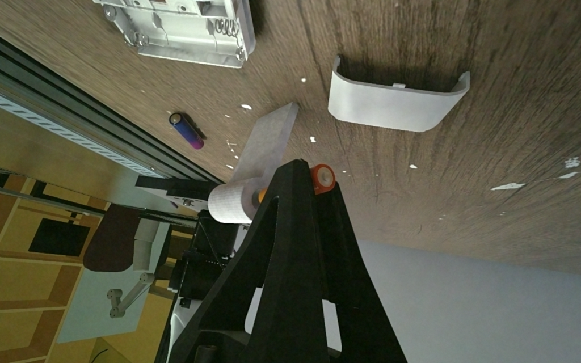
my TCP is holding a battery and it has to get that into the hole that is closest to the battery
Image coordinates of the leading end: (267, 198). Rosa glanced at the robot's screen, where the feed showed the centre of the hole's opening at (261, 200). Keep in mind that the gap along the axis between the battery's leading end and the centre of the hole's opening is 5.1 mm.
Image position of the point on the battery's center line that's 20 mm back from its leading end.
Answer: (290, 189)
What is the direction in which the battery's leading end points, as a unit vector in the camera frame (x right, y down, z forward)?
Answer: [-0.54, 0.22, 0.81]
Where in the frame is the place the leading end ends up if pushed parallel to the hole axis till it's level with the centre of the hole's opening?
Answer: (261, 198)
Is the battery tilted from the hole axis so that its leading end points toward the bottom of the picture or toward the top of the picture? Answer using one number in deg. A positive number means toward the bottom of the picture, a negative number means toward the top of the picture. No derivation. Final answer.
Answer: 7
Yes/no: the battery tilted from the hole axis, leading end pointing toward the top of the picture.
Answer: no
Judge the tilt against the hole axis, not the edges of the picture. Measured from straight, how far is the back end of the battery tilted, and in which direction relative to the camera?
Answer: 5°, toward the camera
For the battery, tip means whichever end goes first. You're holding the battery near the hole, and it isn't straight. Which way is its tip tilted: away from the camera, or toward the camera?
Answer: away
